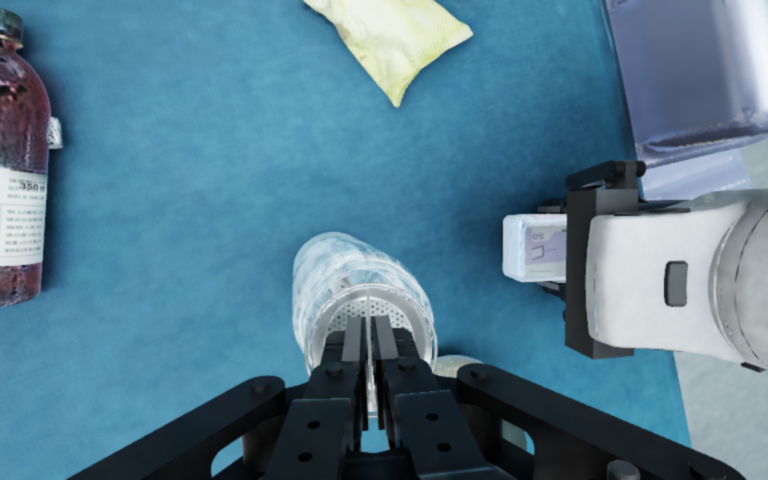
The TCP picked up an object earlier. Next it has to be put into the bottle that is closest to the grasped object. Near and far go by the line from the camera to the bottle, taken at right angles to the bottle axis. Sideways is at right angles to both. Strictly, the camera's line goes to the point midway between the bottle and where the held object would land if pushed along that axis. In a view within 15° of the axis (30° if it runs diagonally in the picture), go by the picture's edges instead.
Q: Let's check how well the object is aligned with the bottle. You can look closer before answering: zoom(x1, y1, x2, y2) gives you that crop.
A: zoom(230, 200, 500, 470)
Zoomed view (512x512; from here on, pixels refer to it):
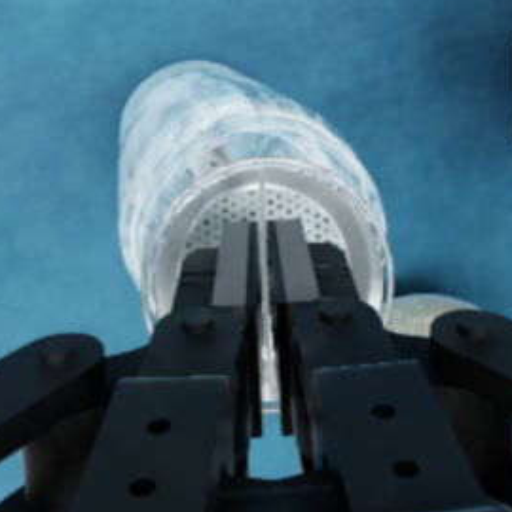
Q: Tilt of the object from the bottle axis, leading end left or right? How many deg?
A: 1° right
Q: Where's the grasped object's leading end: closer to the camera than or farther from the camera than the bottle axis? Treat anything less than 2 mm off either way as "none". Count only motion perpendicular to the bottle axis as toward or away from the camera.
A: none
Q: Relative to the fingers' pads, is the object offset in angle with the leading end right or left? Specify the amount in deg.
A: 4° left
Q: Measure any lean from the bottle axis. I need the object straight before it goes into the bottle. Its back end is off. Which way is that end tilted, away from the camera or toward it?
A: Toward the camera.
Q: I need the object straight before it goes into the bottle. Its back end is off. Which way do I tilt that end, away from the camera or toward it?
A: Away from the camera.
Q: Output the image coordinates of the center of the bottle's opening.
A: (265, 247)
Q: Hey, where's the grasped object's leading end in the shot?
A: (264, 272)
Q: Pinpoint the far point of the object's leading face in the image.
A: (316, 359)
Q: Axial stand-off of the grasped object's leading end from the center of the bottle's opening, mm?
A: 12.8 mm
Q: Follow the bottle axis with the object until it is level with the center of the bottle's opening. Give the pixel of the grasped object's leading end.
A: (255, 255)
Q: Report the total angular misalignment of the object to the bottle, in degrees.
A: 10
